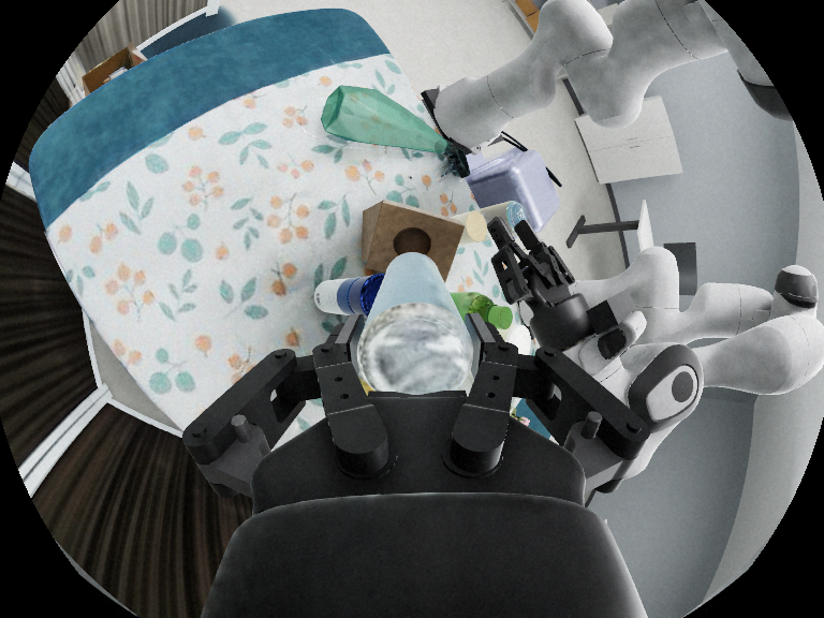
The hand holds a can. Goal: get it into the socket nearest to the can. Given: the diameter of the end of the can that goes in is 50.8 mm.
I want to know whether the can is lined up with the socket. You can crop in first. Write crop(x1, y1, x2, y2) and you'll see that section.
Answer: crop(300, 190, 580, 470)
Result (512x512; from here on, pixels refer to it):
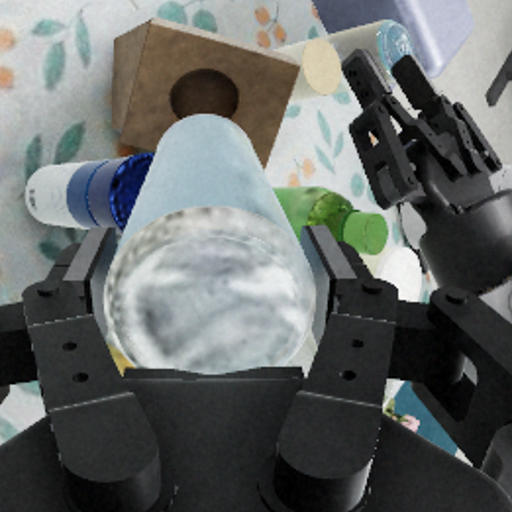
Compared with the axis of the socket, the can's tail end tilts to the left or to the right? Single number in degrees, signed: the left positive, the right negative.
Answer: 0
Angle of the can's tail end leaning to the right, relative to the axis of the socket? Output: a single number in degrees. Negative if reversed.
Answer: 0
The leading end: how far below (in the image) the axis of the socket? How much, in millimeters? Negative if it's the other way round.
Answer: -0.4
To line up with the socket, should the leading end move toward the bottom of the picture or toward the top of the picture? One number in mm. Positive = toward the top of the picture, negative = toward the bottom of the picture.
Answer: -0.4
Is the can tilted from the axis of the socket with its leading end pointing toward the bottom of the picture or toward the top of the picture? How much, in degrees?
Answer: down, 6°
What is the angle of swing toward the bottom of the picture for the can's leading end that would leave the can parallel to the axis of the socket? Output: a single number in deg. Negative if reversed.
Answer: -6
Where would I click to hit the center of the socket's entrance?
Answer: (204, 104)
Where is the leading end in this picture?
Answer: (204, 163)
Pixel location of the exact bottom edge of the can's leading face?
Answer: (205, 210)
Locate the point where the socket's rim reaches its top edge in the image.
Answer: (204, 68)
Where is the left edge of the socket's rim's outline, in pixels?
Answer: (167, 104)
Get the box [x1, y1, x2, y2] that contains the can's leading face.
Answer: [155, 113, 254, 210]
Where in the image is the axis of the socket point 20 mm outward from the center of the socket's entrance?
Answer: (204, 111)
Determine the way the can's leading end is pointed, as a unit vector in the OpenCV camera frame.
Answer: [-0.01, -0.35, 0.94]
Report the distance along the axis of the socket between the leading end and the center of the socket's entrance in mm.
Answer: Can't tell exactly from nearly end-on: probably 93 to 134 mm. A side view would help.
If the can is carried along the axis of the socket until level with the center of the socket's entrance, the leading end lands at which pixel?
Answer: (203, 103)
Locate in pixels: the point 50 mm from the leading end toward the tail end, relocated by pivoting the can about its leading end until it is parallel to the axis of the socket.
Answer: (205, 204)
